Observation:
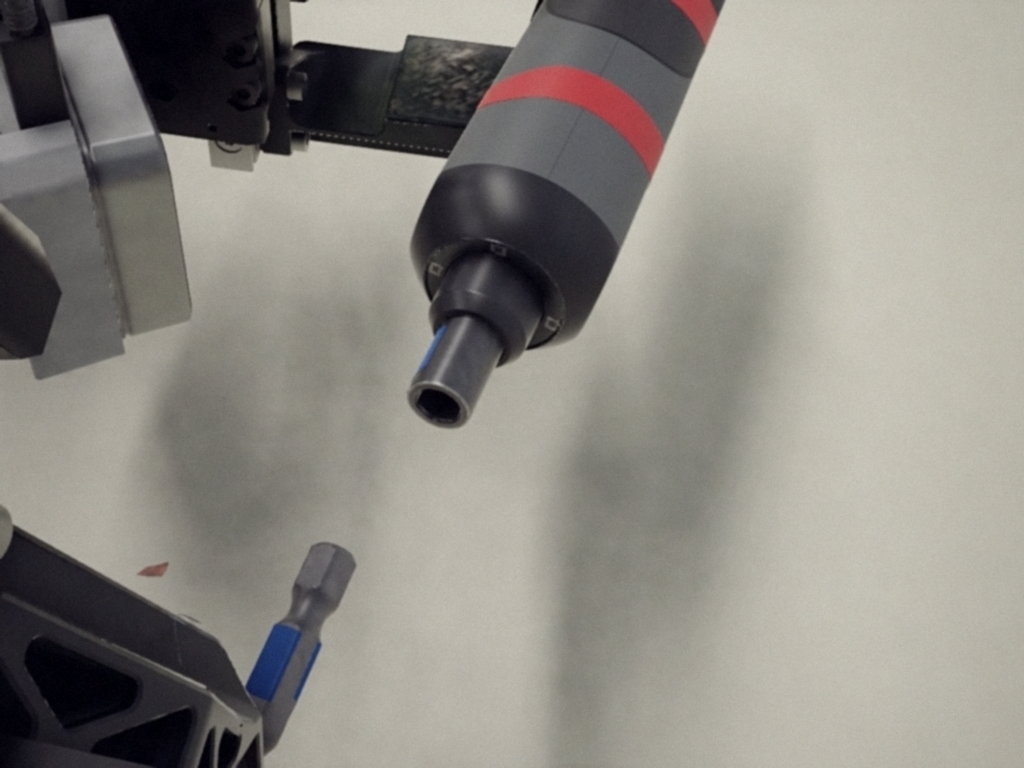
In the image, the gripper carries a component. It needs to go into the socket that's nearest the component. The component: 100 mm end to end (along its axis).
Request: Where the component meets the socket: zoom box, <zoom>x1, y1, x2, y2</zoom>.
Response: <zoom>110, 248, 630, 768</zoom>
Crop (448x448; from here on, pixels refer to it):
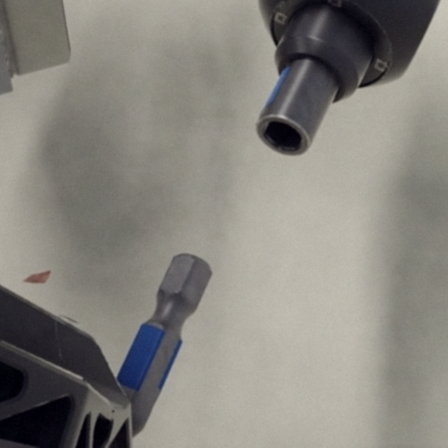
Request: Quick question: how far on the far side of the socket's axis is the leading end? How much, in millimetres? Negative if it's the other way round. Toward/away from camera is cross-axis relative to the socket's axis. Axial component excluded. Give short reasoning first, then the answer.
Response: Leading end at (194, 263), socket at (282, 136)
Gap along the axis ≈ 32.5 mm
Pushed straight in, it lands at (273, 111)
Its miss has a component of 18.2 px to the near side
Scale that way ≈ 3.55 px/mm
Offset = 18.2 / 3.55 = 5.1 mm
Answer: -5.1
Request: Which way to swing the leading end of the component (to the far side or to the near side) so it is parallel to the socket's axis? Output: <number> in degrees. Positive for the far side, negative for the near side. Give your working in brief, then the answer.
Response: If it were straight, the component would be seen about 61° from end-on
It's seen about 64° from end-on
Its tail end leans 64 - 61 = 3° to the far side, so its leading end points to the near side
Answer: +3
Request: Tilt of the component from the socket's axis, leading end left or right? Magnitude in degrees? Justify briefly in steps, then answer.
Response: Leading end at (194, 263)
20 mm back along its center line: (140, 381)
If it were straight, that would be at (135, 376)
The difference has a component of 6.8 px right
At about 7.17 px/mm, that's 6.8 / 7.17 = 0.9 mm
Its tail end leans asin(0.9 / 20) = 3° that way, so its leading end points left
Answer: 3° left
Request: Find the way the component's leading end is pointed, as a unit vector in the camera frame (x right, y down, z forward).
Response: [0.30, -0.76, 0.58]
